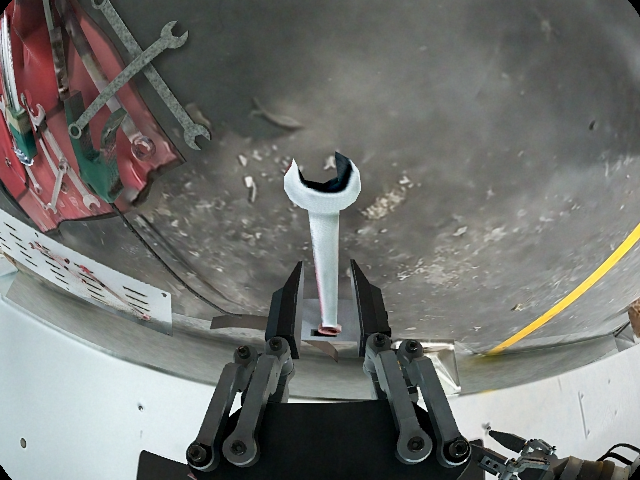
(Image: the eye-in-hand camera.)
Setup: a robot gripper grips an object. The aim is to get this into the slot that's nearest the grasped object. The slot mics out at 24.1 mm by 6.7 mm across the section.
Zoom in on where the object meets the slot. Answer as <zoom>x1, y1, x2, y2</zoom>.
<zoom>280, 290, 380, 390</zoom>
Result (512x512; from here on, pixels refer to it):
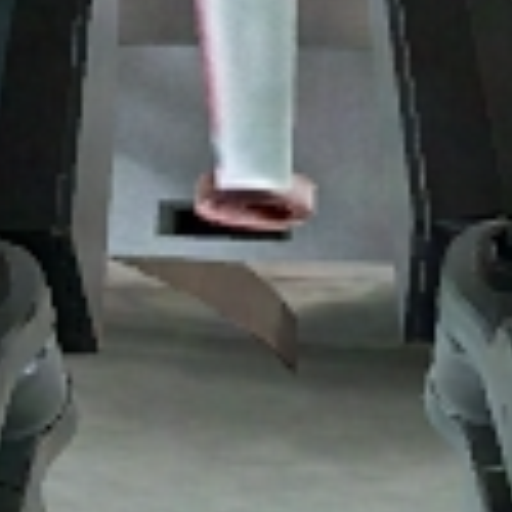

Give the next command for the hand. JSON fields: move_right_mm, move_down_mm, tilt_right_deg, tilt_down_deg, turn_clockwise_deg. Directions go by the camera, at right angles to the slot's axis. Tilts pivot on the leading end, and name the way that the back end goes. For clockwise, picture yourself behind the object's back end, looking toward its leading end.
{"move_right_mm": -7.2, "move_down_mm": 1.1, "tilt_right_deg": -2, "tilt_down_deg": 13, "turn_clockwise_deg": -1}

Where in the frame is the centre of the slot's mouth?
(223, 221)

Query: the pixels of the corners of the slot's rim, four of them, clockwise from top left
(167, 203), (280, 207), (279, 238), (165, 234)

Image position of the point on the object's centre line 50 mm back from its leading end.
(250, 135)

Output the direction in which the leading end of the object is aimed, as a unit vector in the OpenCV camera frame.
[0.05, 0.59, 0.81]

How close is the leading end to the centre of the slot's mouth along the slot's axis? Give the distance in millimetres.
Unclear from nearly end-on: probably 0 to 11 mm. A side view would help.

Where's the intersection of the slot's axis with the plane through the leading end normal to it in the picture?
(221, 220)

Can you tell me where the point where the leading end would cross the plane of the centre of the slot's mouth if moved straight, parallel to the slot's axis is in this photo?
(257, 215)
